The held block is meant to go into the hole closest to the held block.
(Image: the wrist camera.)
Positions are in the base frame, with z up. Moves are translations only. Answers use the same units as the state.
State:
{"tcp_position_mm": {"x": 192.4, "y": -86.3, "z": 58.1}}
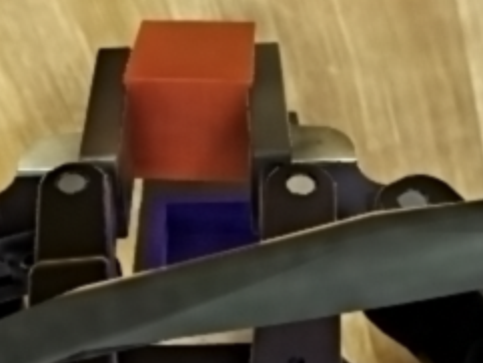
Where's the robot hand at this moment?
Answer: {"x": 192.4, "y": -86.3, "z": 58.1}
